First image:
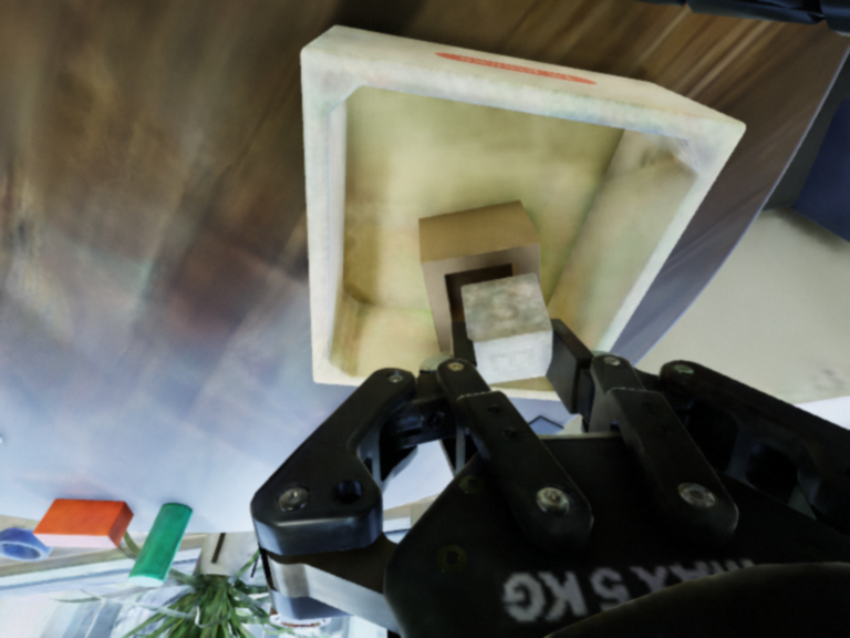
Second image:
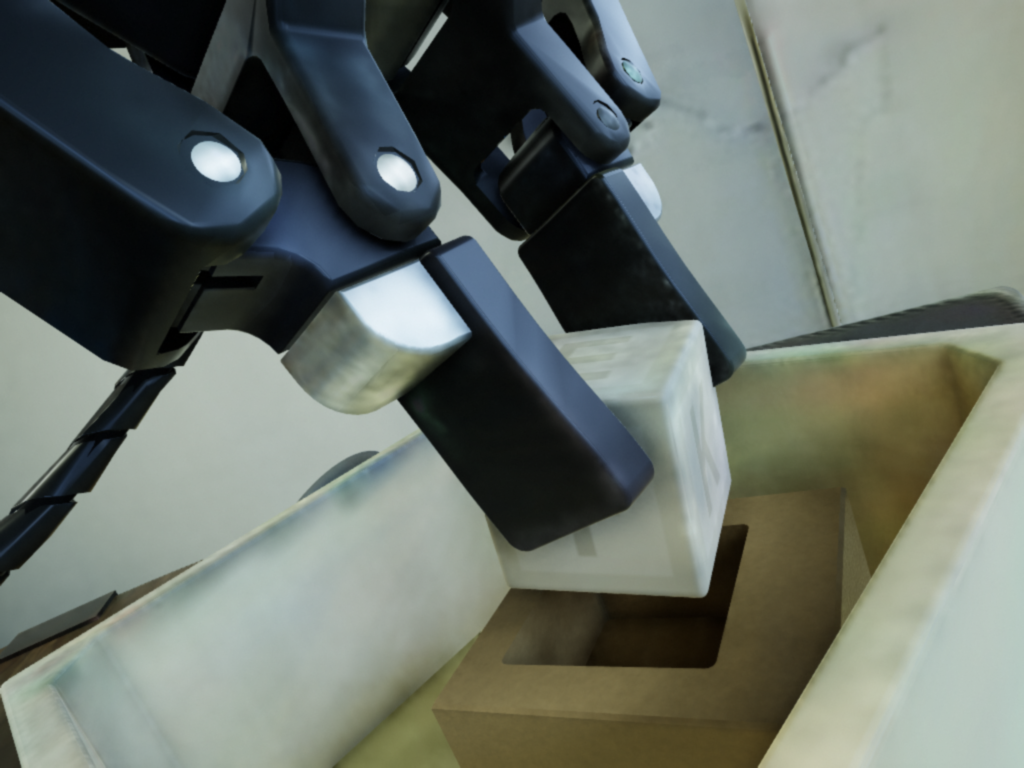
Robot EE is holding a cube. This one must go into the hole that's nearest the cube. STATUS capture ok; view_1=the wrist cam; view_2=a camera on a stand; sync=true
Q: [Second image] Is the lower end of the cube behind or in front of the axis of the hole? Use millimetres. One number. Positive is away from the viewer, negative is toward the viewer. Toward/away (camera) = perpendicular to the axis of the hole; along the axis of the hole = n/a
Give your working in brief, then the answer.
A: The second image: leading end at [625, 533], hole at [630, 590]
The first image: leading end at [500, 303], hole at [483, 298]
Let g be the gap along the axis, d the offset away from the second image's camera, and s the offset to the right in the second image
s ≈ 2.4 mm
In the second image it looks 8.3 mm out along the axis: 0.84 g + 0.54 d - 0.01 s = 8.3
In the first image it looks 6.3 mm across the axis (right is positive): 0.92 d + 0.4 s = 6.3
Solving: g = 6.2 mm, d = 5.8 mm
So: 5.8
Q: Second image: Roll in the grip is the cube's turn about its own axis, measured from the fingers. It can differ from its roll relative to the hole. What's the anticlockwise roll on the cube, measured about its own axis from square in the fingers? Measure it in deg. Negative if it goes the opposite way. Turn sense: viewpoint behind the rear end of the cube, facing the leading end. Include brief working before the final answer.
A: Across its leading end, its midline runs from [539, 532] to [722, 534]
Square in the fingers, that would run from [547, 521] to [717, 548]
So it's rolled about 13° anticlockwise
So: 13
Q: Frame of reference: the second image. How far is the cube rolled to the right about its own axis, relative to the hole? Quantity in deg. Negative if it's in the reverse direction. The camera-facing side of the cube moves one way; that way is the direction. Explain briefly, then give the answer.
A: Across its leading end, its midline runs from [539, 532] to [722, 534]
Matched to the hole, that would run from [540, 530] to [721, 537]
So it's rolled about 2° to the right
So: 2
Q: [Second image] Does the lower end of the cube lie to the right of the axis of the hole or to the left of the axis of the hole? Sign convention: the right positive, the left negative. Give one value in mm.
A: 2.4
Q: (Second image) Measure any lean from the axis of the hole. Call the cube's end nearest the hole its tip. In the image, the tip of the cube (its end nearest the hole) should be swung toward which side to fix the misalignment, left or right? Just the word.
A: right
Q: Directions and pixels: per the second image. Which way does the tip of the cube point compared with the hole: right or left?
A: Left
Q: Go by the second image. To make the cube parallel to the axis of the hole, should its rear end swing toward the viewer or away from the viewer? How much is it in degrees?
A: away, 5°
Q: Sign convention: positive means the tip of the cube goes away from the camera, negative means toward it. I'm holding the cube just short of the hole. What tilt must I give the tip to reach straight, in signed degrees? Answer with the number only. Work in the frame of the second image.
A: -5
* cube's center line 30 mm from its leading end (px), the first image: [512, 360]
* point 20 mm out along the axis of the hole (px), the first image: [490, 328]
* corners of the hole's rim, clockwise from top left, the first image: [442, 274], [518, 261], [521, 319], [453, 329]
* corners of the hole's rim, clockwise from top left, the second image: [574, 539], [749, 523], [714, 668], [498, 664]
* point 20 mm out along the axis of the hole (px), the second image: [586, 476]
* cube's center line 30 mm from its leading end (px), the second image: [583, 359]
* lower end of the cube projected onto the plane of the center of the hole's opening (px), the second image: [637, 566]
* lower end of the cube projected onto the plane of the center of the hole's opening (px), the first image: [498, 294]
